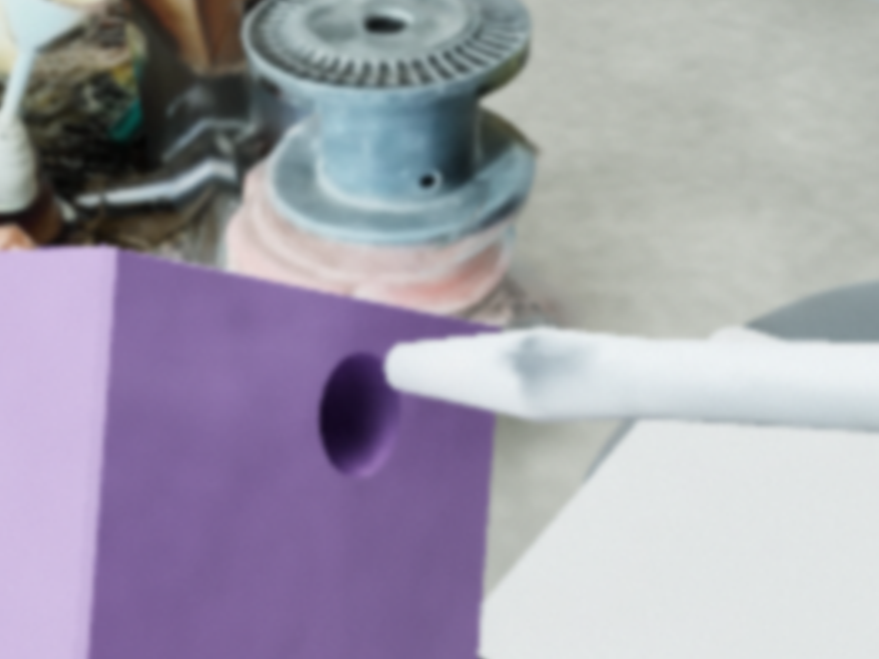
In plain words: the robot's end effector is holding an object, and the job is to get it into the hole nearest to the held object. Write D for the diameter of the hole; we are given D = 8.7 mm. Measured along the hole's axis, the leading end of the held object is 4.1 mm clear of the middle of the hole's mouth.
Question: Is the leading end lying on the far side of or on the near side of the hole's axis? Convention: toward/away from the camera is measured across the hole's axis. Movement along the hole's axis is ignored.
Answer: near side
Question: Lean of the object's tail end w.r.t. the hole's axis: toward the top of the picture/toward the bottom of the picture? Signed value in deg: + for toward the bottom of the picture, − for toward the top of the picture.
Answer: 0.0
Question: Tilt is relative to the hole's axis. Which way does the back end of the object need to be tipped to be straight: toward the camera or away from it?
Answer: The back end needs to be tipped away from the camera.
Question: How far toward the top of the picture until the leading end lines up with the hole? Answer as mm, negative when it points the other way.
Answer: -3
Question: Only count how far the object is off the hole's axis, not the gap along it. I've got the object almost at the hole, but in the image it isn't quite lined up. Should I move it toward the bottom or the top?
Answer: bottom
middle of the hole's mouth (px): (361, 415)
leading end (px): (400, 367)
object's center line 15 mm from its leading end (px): (595, 373)
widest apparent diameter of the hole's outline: 126 px
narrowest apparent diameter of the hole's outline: 81 px
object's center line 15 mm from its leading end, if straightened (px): (604, 373)
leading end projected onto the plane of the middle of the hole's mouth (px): (352, 365)
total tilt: 3.7°
